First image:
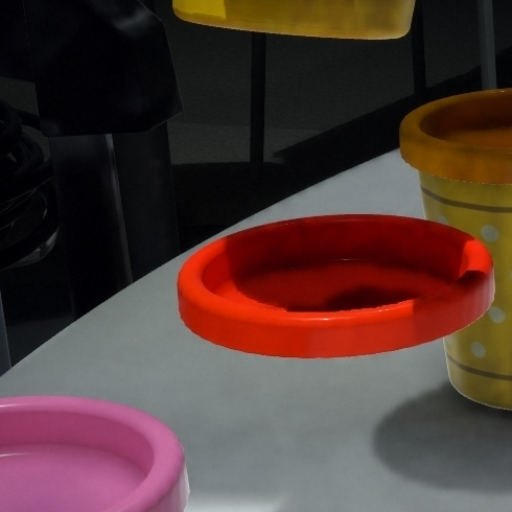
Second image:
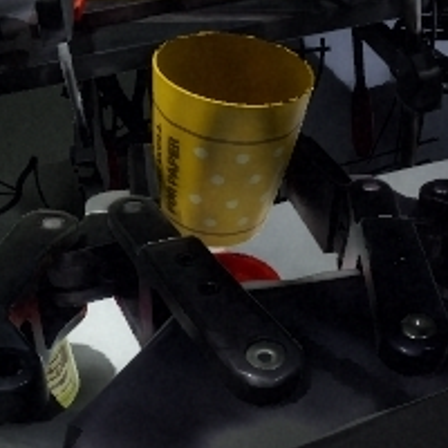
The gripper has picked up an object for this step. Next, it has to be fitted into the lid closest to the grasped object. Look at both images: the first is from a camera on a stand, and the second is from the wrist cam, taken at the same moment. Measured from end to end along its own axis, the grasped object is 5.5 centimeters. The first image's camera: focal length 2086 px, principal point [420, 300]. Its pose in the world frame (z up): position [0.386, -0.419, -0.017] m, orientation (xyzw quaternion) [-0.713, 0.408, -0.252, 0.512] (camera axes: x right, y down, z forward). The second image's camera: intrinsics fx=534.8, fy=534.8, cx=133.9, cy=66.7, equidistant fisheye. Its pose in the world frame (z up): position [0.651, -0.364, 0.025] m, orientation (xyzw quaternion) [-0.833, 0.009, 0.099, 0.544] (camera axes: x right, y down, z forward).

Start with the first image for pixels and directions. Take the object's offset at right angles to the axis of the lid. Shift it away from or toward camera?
Toward
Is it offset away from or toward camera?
Away
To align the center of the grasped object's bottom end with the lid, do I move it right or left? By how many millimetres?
4 mm right
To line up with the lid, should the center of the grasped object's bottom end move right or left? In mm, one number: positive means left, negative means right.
-4
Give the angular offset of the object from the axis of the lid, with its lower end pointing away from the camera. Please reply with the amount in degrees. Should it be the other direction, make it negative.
-9
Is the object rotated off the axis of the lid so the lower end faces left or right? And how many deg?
10° left
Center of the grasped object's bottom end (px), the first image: [290, 29]
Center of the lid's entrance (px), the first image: [335, 262]
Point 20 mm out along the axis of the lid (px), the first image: [326, 143]
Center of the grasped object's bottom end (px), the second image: [210, 211]
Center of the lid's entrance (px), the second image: [217, 298]
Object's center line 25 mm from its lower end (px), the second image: [221, 151]
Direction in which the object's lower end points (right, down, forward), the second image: [-0.05, 0.89, 0.45]
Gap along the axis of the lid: 38 mm
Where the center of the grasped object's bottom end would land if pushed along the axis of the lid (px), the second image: [219, 286]
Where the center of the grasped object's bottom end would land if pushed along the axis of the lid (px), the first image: [308, 255]
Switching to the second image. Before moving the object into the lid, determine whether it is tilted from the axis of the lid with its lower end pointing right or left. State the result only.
Left
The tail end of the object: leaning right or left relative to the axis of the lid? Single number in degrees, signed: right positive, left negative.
+13
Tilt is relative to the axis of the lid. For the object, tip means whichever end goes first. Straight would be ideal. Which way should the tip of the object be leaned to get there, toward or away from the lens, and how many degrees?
Toward the lens, 3°
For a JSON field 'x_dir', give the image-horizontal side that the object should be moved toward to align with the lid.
left
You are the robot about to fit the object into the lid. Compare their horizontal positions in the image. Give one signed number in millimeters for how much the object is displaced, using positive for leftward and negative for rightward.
-1 mm
